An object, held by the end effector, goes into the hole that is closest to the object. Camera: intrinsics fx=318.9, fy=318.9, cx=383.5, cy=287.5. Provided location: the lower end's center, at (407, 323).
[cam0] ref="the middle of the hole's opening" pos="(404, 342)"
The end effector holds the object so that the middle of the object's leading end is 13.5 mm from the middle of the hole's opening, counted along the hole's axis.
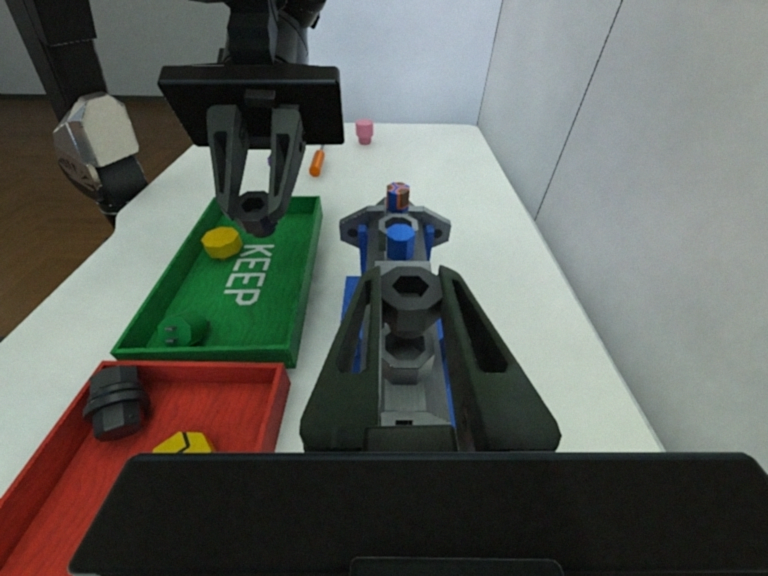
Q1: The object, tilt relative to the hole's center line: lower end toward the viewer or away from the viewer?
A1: toward
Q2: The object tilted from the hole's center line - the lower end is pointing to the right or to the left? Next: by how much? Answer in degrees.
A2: 1° right
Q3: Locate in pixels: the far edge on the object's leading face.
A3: (409, 309)
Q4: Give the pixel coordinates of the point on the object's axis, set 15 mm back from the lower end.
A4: (409, 297)
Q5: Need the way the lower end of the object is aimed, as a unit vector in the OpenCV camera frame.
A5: [0.00, 0.75, 0.66]
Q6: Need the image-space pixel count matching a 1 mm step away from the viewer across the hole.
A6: 1.8
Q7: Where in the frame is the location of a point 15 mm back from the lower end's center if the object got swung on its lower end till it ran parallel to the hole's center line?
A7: (410, 299)
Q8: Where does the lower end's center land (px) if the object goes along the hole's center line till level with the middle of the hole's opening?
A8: (405, 342)
